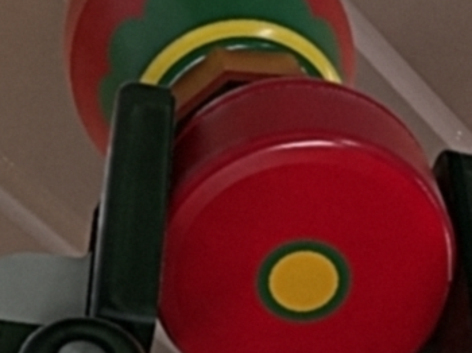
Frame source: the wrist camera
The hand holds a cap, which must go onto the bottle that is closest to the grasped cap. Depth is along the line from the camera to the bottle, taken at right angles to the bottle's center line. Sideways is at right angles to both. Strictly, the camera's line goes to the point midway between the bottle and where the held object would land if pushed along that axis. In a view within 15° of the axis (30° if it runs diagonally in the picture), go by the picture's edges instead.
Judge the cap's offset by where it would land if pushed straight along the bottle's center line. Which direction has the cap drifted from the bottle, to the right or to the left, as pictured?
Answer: It has drifted to the right.

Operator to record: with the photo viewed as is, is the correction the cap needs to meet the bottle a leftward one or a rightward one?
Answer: Leftward

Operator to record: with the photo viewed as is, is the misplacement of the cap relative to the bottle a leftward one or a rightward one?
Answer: Rightward

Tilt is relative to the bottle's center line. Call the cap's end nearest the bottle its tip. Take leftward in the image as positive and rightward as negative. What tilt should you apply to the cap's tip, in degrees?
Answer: 7°

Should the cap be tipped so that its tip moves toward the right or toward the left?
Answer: Its tip should move toward the left.

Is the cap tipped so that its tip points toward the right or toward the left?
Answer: Its tip points toward the right.

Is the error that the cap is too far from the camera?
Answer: No

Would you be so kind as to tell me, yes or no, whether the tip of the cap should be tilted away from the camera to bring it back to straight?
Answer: Yes

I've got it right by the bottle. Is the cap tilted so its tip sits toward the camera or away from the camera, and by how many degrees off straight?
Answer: Tip toward the camera, 2°

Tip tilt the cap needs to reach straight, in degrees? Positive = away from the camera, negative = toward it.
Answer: +2°
